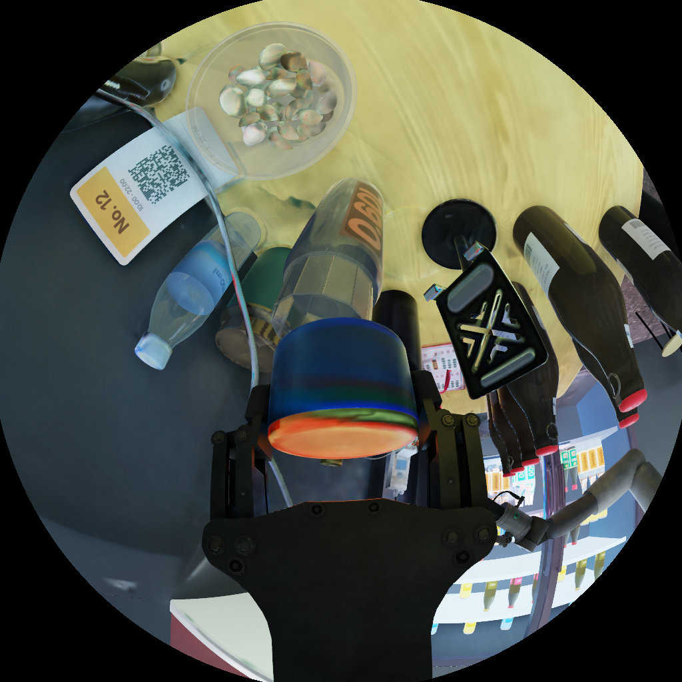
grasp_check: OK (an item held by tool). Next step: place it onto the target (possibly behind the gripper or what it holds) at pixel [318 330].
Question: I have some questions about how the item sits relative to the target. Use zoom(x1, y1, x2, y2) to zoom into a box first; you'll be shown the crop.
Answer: zoom(200, 250, 480, 530)
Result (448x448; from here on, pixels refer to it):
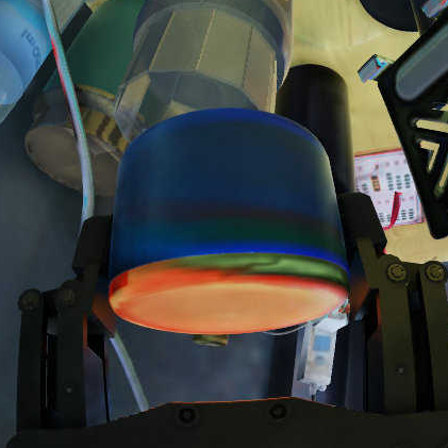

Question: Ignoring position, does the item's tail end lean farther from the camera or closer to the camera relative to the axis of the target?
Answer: closer

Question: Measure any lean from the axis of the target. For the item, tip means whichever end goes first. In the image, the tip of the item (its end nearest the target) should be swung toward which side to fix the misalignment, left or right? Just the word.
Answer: right

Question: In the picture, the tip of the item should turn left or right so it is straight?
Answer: right

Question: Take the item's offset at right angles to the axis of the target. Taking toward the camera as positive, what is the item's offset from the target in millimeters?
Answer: 5.8 mm

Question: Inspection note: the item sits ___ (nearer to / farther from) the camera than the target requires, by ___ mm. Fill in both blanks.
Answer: Nearer to, 5.8 mm
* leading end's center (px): (223, 179)
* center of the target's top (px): (190, 128)
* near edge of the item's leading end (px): (244, 107)
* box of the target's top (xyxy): [112, 67, 271, 173]
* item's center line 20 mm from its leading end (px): (226, 240)
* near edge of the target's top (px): (199, 69)
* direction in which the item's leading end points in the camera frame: [-0.04, -0.79, 0.62]
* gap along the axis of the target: 20.6 mm
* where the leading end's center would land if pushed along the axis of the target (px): (233, 127)
